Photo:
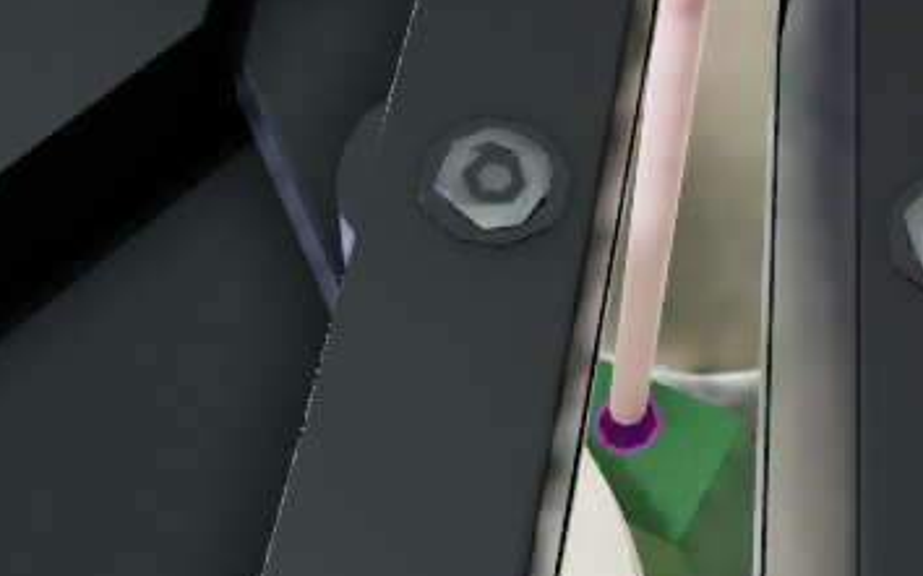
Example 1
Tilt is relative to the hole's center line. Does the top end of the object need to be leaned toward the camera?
No

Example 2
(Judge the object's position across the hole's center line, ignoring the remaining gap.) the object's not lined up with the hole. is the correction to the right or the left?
to the left

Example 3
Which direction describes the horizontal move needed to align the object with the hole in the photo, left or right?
Left

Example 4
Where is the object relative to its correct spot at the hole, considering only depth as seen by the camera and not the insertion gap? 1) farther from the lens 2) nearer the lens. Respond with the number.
1

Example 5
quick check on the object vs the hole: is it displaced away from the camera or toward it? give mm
away from the camera, 1.4 mm

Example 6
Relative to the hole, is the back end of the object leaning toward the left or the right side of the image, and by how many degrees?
Toward the right side, 12 degrees
